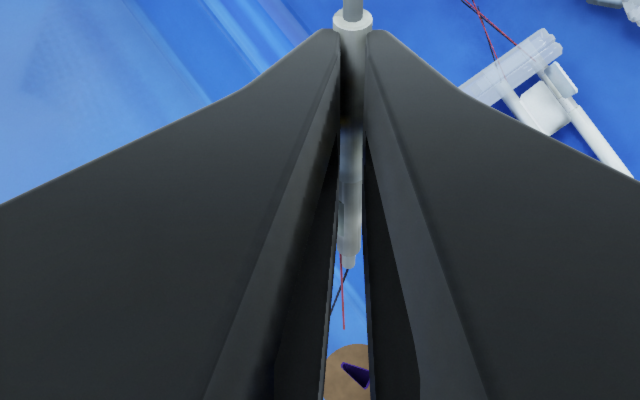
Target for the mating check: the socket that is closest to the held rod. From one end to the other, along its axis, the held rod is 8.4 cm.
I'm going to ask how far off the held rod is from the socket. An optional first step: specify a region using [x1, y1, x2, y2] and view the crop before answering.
[210, 170, 440, 400]
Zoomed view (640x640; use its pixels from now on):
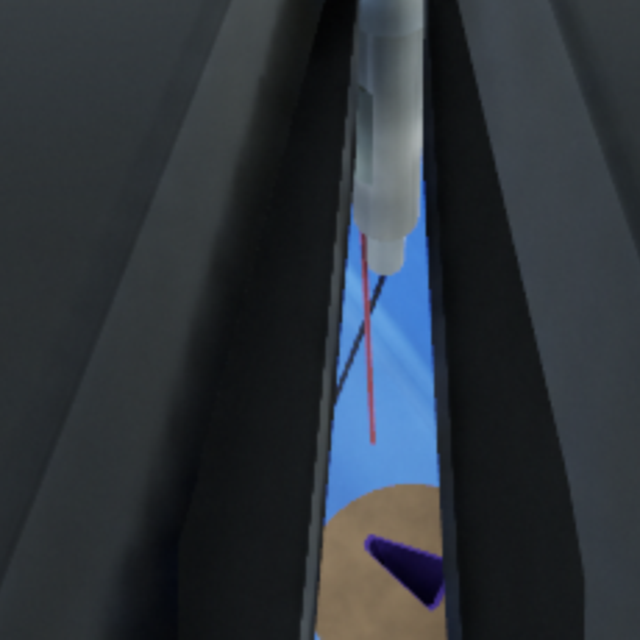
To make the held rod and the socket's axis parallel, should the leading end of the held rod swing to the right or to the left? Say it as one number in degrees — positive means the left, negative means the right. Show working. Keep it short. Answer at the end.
Leading end at [349, 433]
20 mm back along its center line: [348, 288]
If it were straight, that would be at [283, 279]
The difference has a component of 56.0 px to the right
At about 14.41 px/mm, that's 56.0 / 14.41 = 3.9 mm
Its tail end leans asin(3.9 / 20) = 11° that way, so its leading end points to the left
=> -11
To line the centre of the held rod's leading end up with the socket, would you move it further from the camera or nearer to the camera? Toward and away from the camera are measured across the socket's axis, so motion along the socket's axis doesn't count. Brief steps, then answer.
Leading end at [349, 433], socket at [401, 572]
Gap along the axis ≈ 9.8 mm
Pushed straight in, it lands at [377, 499]
Its miss has a component of 76.0 px further from the camera
Scale that way ≈ 10.95 px/mm
Offset = 76.0 / 10.95 = 6.9 mm
=> Nearer
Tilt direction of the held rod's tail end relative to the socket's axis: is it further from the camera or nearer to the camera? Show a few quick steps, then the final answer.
Leading end at [349, 433]
20 mm back along its center line: [348, 288]
If it were straight, that would be at [283, 279]
The difference has a component of 29.0 px nearer to the camera
At about 11.14 px/mm, that's 29.0 / 11.14 = 2.6 mm
Its tail end leans asin(2.6 / 20) = 7° that way, so its leading end points further from the camera
=> Nearer
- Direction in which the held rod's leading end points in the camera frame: [0.02, 0.64, 0.77]
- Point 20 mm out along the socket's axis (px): [341, 434]
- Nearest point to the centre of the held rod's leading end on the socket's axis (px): [373, 507]
